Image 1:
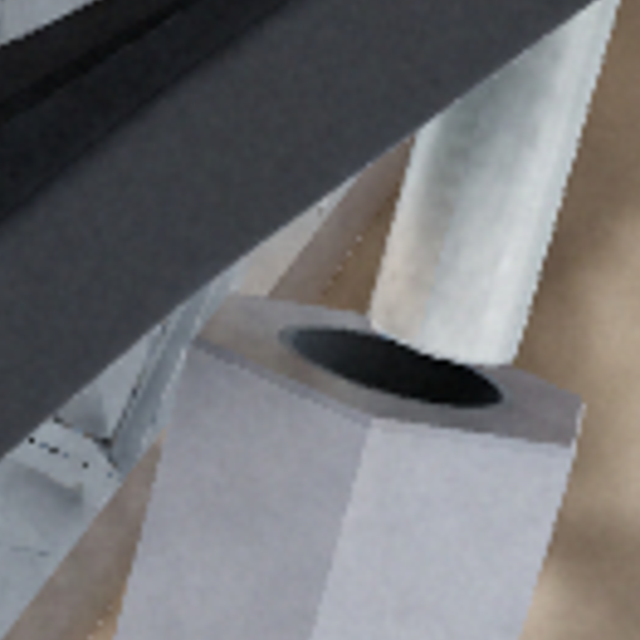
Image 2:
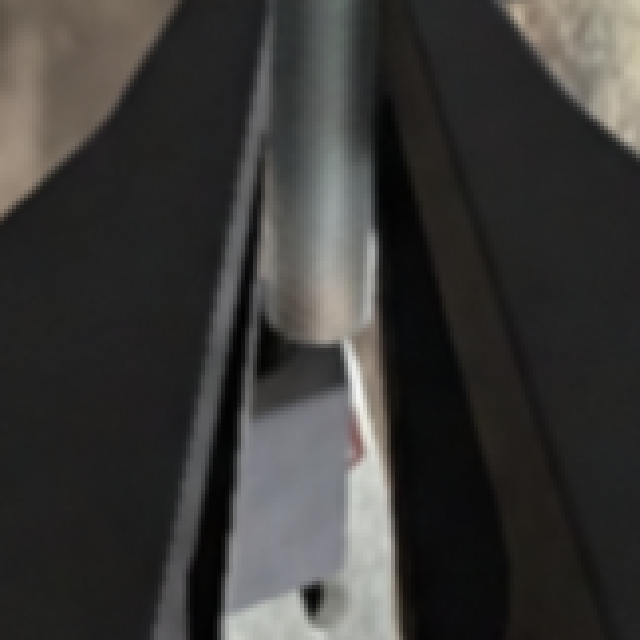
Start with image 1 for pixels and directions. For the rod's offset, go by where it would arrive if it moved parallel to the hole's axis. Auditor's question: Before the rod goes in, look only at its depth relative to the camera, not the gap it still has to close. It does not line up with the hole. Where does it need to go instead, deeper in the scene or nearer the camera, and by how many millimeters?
Deeper in the scene, 8.6 mm

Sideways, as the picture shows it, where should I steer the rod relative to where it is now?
Further left

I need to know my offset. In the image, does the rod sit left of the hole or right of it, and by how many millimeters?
Right of it, 1.9 mm
